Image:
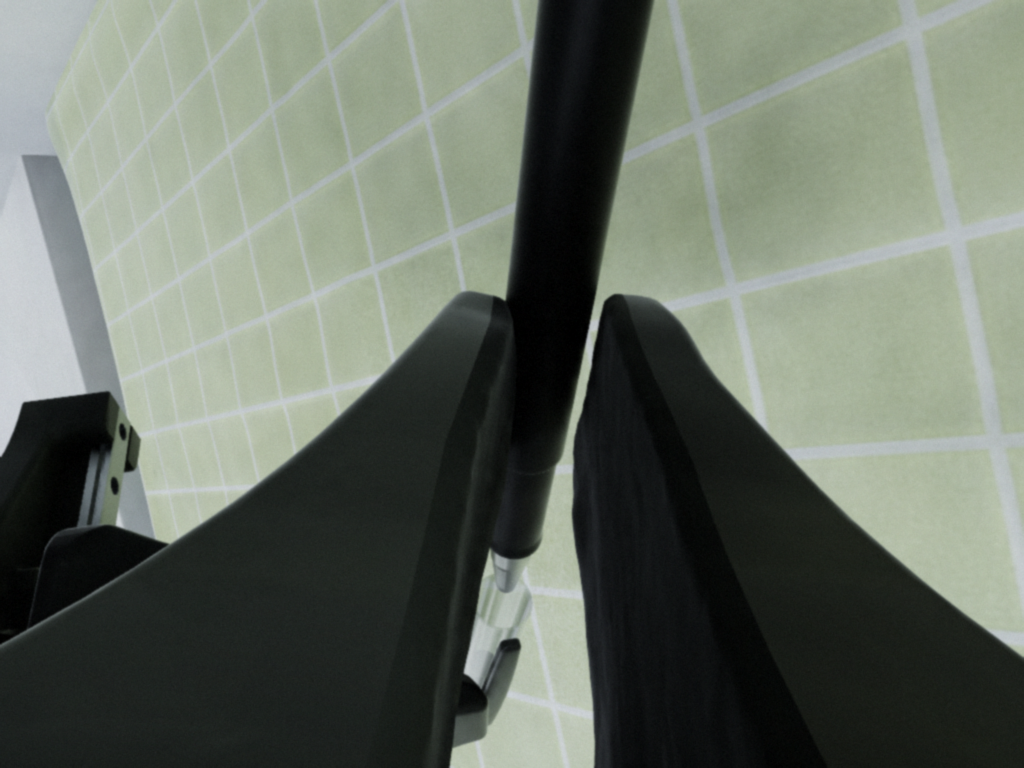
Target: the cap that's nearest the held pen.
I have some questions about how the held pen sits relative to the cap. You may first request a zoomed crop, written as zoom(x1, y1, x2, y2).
zoom(410, 470, 580, 640)
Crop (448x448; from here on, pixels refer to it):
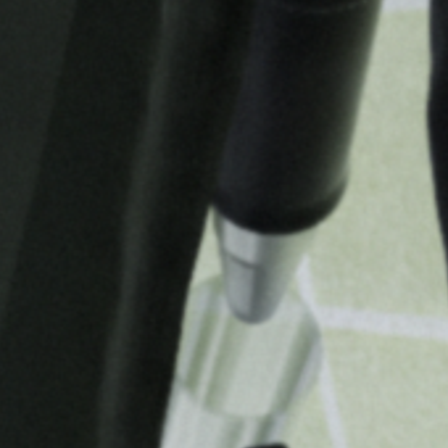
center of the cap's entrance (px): (244, 344)
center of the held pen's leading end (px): (252, 302)
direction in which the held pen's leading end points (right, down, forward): [-0.08, 0.67, 0.73]
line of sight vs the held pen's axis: 28°
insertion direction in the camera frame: [-0.14, 0.64, 0.76]
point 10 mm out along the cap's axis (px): (268, 271)
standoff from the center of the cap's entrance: 1 mm
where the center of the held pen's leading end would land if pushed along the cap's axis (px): (248, 313)
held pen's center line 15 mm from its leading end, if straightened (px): (288, 185)
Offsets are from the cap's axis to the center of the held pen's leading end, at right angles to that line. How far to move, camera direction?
2 mm toward the camera.
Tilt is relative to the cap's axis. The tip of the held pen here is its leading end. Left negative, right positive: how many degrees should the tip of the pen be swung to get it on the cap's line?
-4°
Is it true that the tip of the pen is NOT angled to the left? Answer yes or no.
yes
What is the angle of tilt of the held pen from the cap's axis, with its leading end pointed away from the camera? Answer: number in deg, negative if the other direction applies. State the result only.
-1
